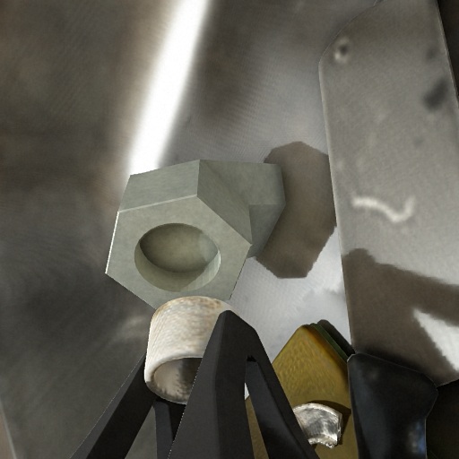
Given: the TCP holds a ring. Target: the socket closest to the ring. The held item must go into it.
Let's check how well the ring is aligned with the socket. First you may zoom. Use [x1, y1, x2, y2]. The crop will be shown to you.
[60, 190, 310, 440]
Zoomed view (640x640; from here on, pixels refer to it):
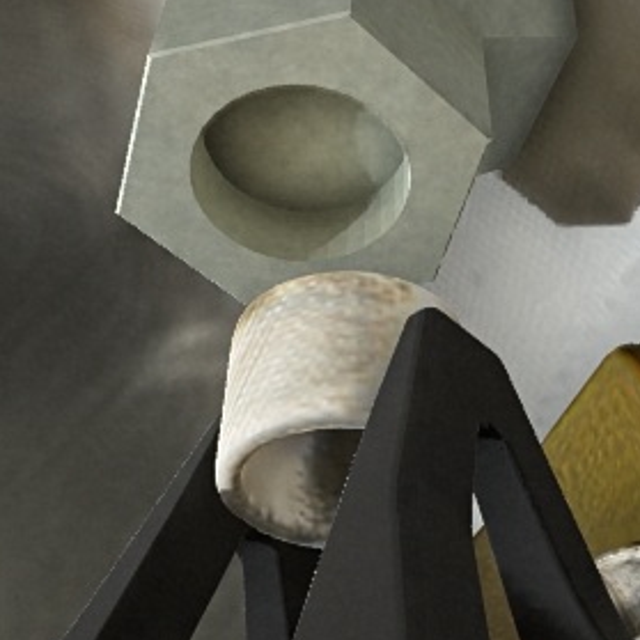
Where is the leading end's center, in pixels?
[350, 344]
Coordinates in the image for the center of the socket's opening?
[300, 177]
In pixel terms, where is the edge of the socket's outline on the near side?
[306, 84]
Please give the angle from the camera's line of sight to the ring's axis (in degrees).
53
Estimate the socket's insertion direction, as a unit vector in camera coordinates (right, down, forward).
[-0.02, -0.55, 0.84]
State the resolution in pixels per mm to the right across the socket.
6.9
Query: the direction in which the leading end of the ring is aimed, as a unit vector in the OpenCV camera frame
[-0.02, -0.67, 0.74]
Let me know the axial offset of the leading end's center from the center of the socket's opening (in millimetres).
31.5
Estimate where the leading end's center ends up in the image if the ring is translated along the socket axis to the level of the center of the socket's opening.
[358, 191]
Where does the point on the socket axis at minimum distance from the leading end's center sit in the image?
[282, 328]
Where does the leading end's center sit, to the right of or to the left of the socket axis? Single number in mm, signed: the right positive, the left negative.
8.6
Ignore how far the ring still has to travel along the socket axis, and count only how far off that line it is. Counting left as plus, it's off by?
-8.6 mm
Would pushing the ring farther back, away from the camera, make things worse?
Yes
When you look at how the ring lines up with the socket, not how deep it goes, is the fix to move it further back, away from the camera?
No
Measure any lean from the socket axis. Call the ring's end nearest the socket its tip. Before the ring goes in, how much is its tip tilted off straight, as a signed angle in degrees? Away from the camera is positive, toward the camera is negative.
-9°
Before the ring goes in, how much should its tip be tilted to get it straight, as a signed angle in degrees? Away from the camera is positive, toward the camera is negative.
+9°
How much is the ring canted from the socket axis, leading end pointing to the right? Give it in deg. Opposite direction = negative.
-1
